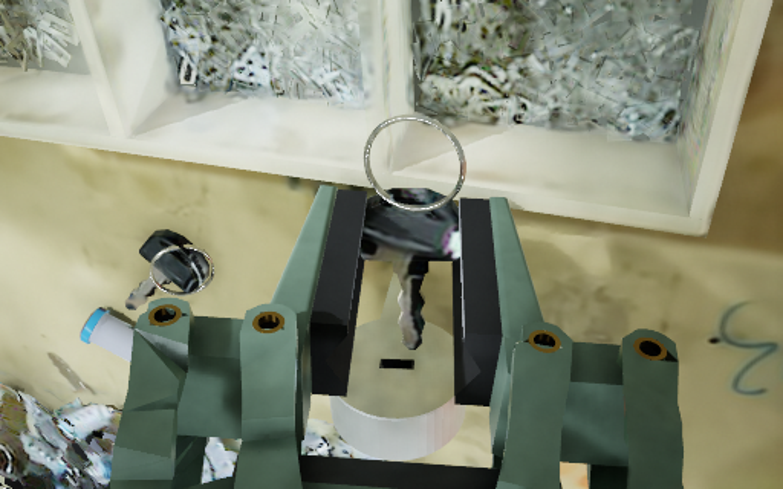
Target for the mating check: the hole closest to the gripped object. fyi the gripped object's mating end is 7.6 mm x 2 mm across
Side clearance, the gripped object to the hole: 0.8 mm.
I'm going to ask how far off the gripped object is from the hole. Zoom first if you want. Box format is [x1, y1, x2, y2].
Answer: [340, 280, 500, 440]
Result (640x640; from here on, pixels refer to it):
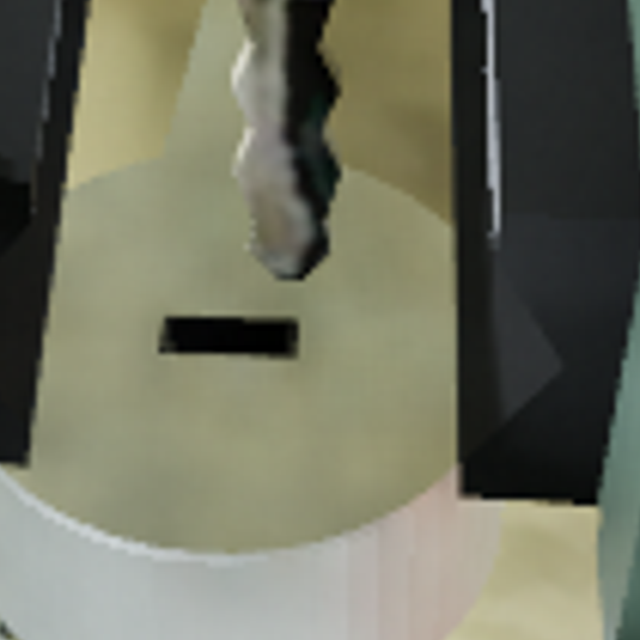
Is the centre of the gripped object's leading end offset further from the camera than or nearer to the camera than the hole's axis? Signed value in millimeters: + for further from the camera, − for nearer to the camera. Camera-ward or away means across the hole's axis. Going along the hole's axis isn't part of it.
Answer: -2.5
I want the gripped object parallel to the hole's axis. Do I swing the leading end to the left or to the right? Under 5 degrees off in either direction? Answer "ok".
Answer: ok
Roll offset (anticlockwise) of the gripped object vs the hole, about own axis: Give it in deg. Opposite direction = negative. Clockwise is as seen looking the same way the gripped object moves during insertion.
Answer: +1
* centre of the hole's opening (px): (229, 336)
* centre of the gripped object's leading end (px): (290, 271)
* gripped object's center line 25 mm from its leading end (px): (285, 17)
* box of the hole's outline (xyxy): [168, 317, 289, 355]
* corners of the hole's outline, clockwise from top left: (171, 317), (289, 321), (287, 355), (168, 351)
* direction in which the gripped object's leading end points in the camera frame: [0.03, 0.78, 0.62]
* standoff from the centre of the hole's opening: 9.3 mm
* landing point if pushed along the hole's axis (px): (291, 359)
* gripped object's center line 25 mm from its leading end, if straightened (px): (288, 9)
